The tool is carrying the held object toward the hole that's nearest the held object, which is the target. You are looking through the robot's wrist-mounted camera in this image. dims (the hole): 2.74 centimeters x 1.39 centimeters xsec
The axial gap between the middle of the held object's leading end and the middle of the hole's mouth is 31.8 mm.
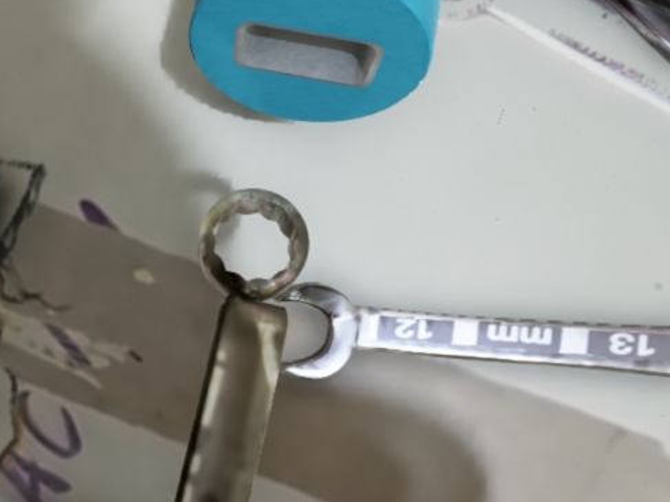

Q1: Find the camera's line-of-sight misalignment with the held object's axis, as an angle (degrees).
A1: 67.9 degrees
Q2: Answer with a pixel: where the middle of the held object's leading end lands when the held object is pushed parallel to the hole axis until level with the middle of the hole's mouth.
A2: [289, 59]
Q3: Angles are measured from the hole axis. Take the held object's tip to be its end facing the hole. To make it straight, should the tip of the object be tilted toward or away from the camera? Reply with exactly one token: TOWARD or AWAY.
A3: AWAY
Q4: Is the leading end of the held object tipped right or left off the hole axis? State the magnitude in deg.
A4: right, 0.5 degrees
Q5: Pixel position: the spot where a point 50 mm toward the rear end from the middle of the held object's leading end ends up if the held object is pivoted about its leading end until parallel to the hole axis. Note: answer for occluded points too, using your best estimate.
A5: [214, 431]
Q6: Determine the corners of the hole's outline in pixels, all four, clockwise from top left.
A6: [245, 22], [379, 46], [362, 86], [238, 64]
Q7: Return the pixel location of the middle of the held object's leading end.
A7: [262, 194]
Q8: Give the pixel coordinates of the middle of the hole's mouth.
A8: [305, 55]
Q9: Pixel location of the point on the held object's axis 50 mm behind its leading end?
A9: [212, 433]
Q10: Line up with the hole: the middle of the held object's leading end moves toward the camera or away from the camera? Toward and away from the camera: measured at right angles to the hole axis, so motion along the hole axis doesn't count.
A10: toward
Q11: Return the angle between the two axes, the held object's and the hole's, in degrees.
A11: 4.4 degrees
